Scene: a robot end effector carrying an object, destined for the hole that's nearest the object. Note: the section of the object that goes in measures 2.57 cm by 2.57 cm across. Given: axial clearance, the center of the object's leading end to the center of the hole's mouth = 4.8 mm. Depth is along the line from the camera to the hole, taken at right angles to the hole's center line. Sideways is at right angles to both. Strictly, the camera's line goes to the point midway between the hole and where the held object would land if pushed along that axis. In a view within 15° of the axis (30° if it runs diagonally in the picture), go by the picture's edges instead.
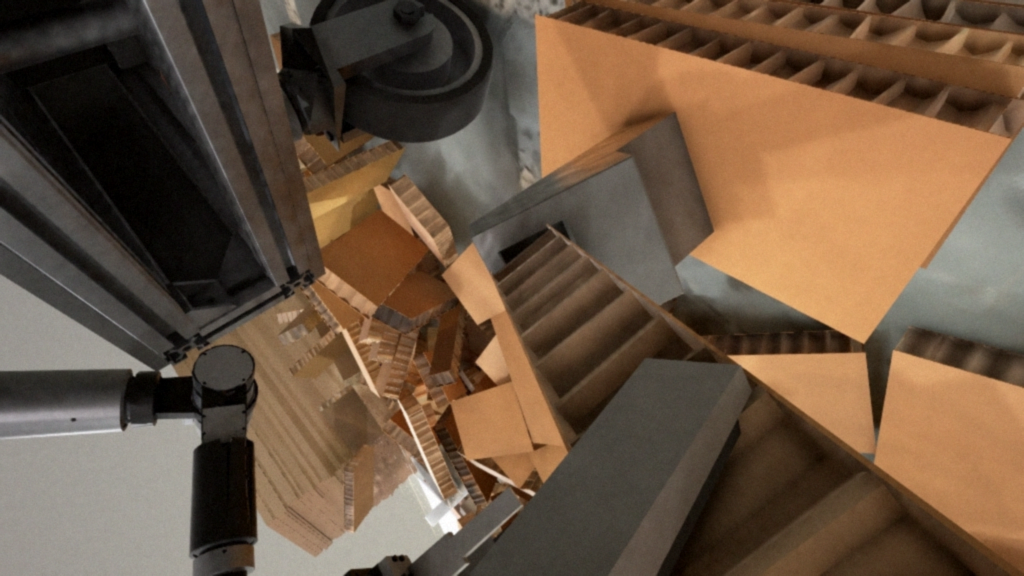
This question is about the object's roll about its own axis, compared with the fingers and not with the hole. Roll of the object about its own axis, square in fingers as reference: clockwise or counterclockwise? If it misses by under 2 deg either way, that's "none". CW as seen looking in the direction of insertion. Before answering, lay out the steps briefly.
Across its leading end, its midline runs from (512, 298) to (569, 251)
Square in the fingers, that would run from (508, 293) to (572, 256)
So it's rolled about 9° counterclockwise
Answer: Counterclockwise
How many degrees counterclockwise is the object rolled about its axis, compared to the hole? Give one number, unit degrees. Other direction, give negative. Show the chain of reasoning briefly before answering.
Across its leading end, its midline runs from (512, 298) to (569, 251)
Matched to the hole, that would run from (507, 292) to (572, 258)
So it's rolled about 12° counterclockwise
Answer: 12
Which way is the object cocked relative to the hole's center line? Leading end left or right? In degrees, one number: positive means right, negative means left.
-4
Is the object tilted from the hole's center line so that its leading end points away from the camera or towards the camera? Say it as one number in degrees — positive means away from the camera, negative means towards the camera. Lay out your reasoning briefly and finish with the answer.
If it were straight, the object would be seen about 20° from end-on
It's seen about 20° from end-on
Its tail end leans 20 - 20 = 0°
Answer: 0
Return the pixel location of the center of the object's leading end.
(540, 275)
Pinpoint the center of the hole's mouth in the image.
(546, 267)
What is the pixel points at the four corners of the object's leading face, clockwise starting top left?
(489, 271), (547, 223), (589, 278), (534, 323)
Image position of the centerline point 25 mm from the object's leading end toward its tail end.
(557, 296)
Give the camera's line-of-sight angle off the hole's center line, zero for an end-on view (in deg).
20
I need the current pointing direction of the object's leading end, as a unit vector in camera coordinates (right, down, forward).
[-0.16, -0.29, 0.94]
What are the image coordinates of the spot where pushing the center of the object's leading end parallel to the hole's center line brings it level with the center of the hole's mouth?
(538, 270)
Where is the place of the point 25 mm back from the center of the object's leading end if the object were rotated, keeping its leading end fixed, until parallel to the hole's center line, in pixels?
(553, 300)
